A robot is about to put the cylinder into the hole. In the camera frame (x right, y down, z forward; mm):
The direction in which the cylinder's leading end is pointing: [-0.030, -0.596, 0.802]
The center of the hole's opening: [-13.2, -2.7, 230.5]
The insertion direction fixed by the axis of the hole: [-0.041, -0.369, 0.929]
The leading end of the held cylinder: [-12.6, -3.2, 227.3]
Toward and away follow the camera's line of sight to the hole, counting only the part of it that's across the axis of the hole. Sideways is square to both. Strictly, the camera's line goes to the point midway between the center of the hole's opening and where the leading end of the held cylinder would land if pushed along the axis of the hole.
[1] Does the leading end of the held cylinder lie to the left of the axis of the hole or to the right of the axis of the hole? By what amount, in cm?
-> 0.03 cm right

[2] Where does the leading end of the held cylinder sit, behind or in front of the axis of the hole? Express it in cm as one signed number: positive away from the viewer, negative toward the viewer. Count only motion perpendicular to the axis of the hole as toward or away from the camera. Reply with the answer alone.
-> -0.16

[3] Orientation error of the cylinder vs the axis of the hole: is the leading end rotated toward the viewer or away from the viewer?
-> toward
